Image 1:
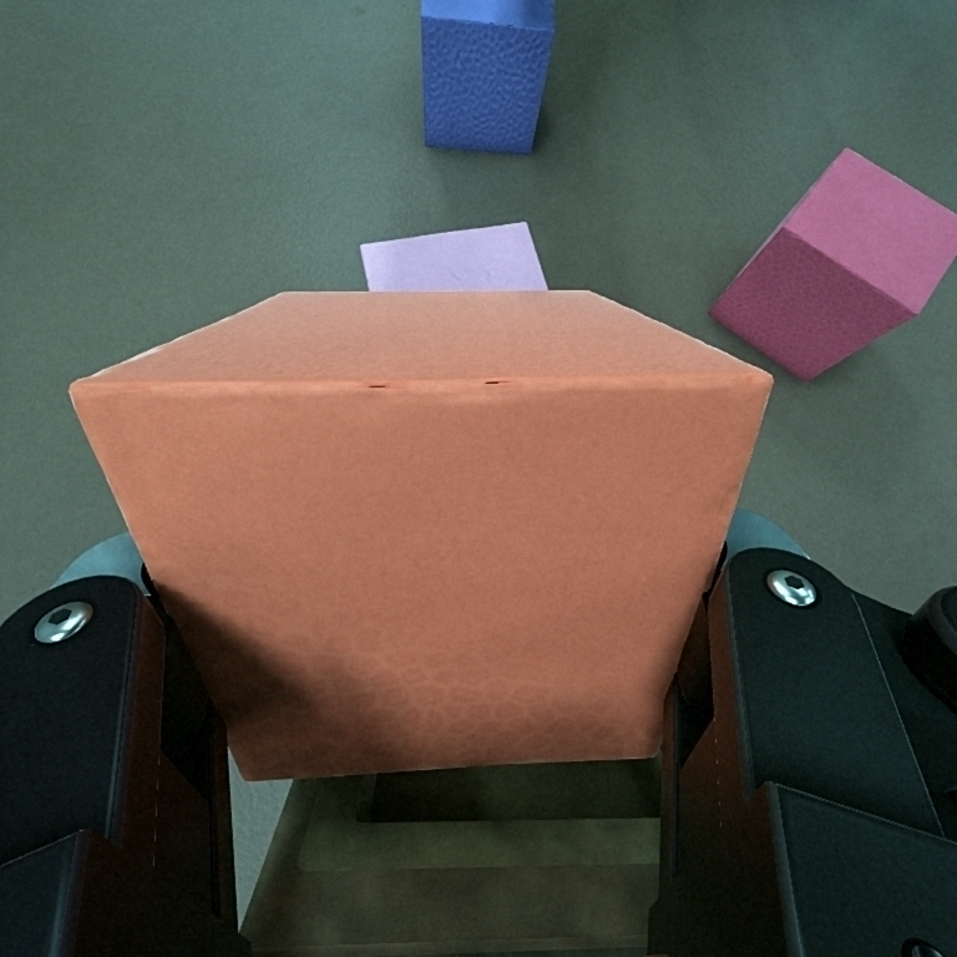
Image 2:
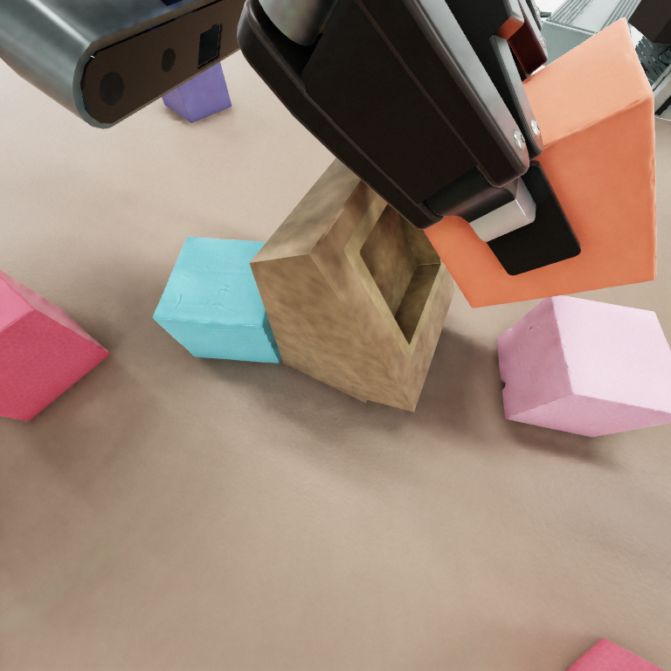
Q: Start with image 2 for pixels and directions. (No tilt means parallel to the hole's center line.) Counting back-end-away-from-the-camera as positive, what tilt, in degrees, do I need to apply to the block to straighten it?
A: 4 degrees
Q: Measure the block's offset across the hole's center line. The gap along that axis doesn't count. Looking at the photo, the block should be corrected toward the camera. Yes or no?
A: Yes
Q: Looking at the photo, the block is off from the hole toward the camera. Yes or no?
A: No
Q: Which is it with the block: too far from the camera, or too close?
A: Too far from the camera, 12 mm.
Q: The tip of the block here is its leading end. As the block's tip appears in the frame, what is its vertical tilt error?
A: Tip tilted down
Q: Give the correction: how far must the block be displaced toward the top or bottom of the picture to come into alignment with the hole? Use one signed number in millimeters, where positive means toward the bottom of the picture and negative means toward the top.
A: +14 mm
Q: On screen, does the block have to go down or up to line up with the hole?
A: Down
